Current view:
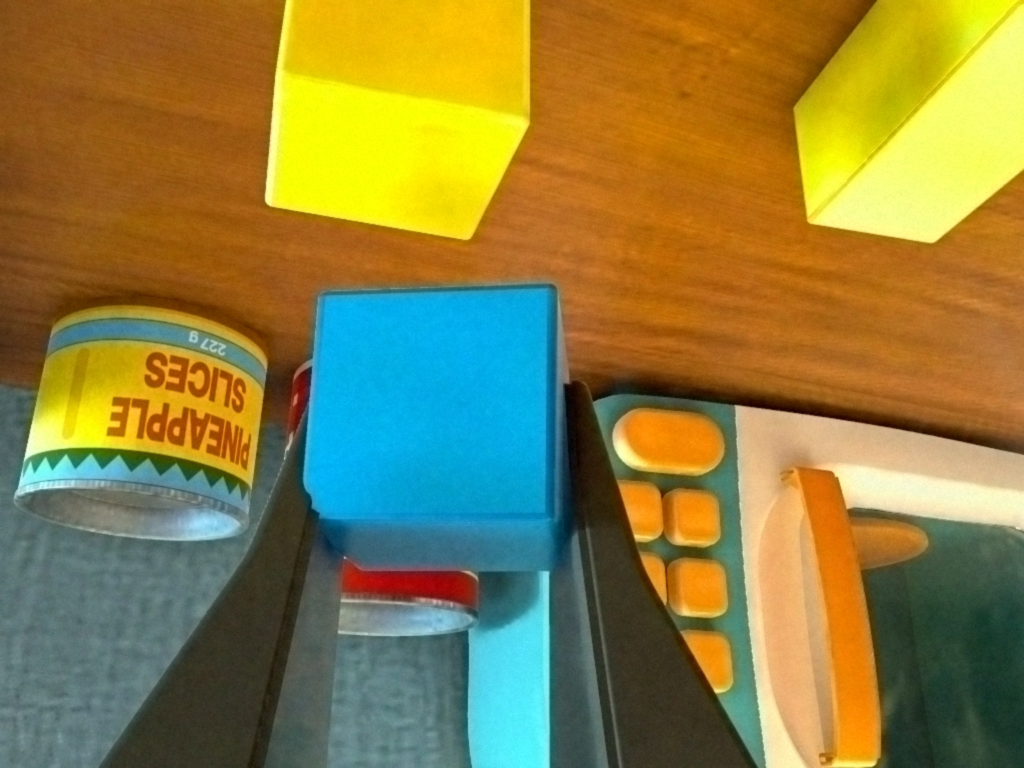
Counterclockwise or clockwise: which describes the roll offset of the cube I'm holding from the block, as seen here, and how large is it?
Counterclockwise, 22°.
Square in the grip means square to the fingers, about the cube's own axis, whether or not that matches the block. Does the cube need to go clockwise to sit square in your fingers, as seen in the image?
Yes
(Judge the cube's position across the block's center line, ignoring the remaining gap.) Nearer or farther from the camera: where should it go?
nearer
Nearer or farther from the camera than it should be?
farther
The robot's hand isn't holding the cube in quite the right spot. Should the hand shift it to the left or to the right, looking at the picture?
It should shift it to the left.
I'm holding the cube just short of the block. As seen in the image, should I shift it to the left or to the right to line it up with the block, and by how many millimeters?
To the left, 10.1 mm
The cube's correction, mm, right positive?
-10.1 mm
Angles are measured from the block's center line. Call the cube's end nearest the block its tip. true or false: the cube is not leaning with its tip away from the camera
true
